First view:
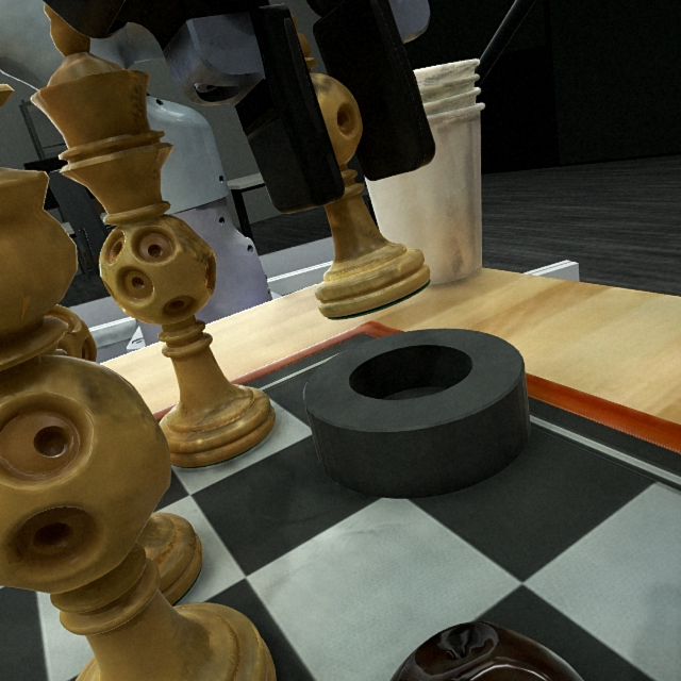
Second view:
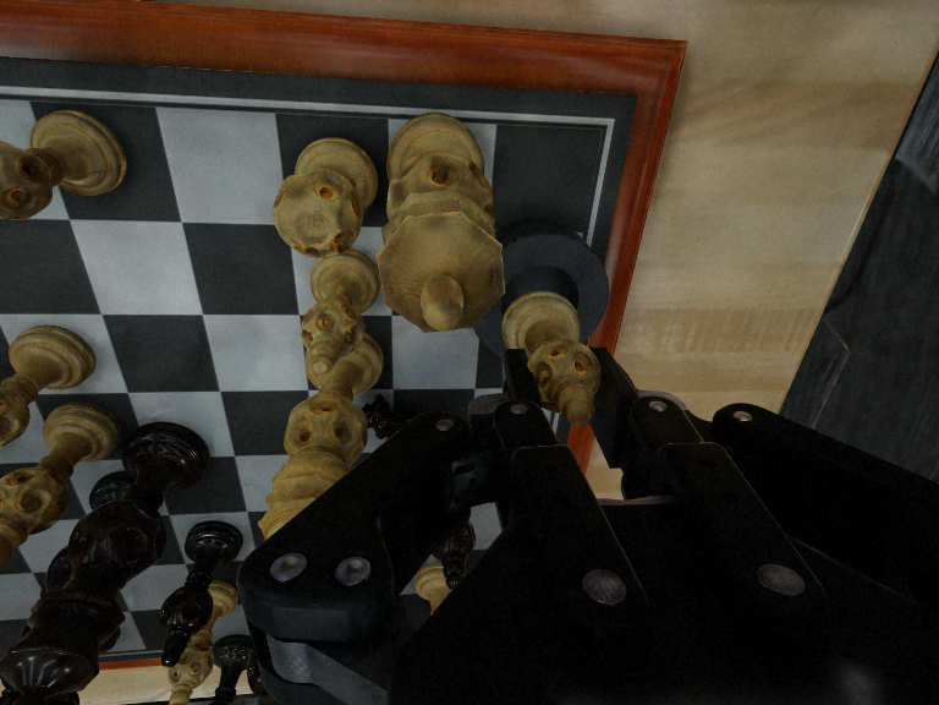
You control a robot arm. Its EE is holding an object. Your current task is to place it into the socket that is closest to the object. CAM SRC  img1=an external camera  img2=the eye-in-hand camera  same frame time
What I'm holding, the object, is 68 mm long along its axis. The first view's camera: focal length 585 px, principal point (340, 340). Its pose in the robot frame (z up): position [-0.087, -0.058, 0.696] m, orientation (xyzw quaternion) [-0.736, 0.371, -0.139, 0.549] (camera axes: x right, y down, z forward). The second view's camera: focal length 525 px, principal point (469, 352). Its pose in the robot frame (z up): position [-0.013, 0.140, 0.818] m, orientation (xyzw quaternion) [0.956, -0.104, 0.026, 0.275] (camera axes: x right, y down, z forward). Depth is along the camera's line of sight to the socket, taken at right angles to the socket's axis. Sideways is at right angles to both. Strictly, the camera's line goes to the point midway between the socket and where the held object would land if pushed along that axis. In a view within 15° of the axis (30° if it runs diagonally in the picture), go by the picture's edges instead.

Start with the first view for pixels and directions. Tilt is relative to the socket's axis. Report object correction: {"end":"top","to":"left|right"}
{"end":"top","to":"right"}

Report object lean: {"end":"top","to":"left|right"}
{"end":"top","to":"left"}

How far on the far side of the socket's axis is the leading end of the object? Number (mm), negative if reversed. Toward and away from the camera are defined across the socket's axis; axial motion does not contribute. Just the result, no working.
-1.9

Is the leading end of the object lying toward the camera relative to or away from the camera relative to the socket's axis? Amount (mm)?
1.9 mm toward

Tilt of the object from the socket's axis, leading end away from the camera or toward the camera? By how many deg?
5° toward

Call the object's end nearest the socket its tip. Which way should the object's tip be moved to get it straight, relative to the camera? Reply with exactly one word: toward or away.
away

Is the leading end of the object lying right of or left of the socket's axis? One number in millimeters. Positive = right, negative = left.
-5.0

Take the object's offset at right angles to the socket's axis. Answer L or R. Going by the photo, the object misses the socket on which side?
L
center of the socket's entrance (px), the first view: (409, 370)
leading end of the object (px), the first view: (376, 298)
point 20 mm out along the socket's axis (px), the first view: (397, 300)
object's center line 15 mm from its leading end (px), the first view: (356, 241)
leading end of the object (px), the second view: (539, 326)
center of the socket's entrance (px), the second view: (539, 303)
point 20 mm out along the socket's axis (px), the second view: (551, 326)
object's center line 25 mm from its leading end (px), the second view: (551, 352)
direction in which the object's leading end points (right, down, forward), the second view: [-0.04, -0.38, 0.92]
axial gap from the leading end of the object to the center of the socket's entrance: 22.2 mm
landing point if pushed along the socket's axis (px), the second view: (527, 300)
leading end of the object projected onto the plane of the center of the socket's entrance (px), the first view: (391, 377)

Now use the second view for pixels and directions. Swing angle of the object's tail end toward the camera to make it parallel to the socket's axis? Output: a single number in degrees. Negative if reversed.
-10

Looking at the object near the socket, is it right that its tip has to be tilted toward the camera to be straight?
Yes

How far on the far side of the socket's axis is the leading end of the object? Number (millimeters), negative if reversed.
-3.5

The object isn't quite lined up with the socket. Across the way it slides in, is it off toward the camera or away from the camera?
toward
